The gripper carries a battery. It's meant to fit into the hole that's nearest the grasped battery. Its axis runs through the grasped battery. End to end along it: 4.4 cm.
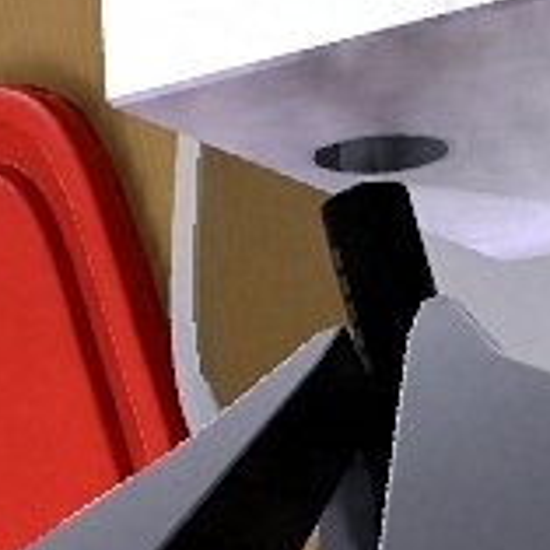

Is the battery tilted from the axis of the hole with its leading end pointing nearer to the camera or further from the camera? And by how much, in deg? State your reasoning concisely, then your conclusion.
If it were straight, the battery would be seen about 76° from end-on
It's seen about 71° from end-on
Its rear end leans 76 - 71 = 5° nearer to the camera, so its leading end points further from the camera
So: further, 5°
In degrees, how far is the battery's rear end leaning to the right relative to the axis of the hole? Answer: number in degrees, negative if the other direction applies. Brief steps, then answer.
Leading end at [359, 187]
10 mm back along its center line: [383, 271]
If it were straight, that would be at [366, 276]
The difference has a component of 17.3 px to the right
At about 9.12 px/mm, that's 17.3 / 9.12 = 1.9 mm
Its rear end leans asin(1.9 / 10) = 11° that way, so its leading end points to the left
So: +11
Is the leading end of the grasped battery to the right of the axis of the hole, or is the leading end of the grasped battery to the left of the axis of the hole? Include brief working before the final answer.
Leading end at [359, 187], hole at [380, 155]
Gap along the axis ≈ 3.3 mm
Pushed straight in, it lands at [357, 159]
Its miss has a component of 23.1 px to the left
Scale that way ≈ 9.01 px/mm
Offset = 23.1 / 9.01 = 2.6 mm
So: left
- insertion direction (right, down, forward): [-0.08, -0.99, 0.12]
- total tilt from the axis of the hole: 12°
